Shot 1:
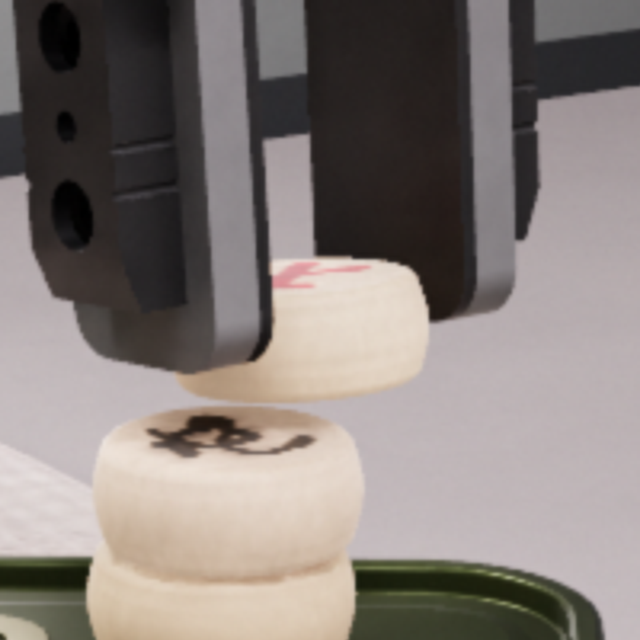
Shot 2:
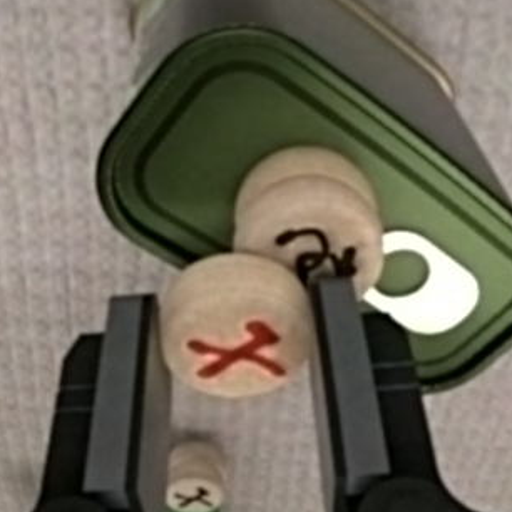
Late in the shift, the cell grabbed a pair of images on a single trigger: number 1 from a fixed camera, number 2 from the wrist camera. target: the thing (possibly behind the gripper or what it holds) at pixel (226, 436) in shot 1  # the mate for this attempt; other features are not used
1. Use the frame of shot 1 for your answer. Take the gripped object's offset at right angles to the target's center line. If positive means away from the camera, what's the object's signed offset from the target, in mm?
+12.3 mm

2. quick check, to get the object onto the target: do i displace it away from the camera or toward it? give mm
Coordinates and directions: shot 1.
toward the camera, 12.3 mm

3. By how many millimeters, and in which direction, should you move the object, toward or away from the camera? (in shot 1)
12.3 mm toward the camera

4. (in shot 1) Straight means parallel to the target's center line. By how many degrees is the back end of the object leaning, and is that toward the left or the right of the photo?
2.5°, toward the left.

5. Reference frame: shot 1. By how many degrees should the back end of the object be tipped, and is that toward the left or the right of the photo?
2.5°, toward the right.

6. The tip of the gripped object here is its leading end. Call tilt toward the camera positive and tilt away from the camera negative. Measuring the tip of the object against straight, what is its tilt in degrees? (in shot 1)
+4.3°

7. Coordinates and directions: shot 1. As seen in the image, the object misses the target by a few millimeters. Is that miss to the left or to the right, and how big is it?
To the right, 6.8 mm

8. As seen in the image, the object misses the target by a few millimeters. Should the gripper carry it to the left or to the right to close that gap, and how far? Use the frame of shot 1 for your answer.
To the left, 6.8 mm

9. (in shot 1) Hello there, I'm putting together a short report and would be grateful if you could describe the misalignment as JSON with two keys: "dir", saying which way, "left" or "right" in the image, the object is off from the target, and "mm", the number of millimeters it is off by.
{"dir": "right", "mm": 6.8}
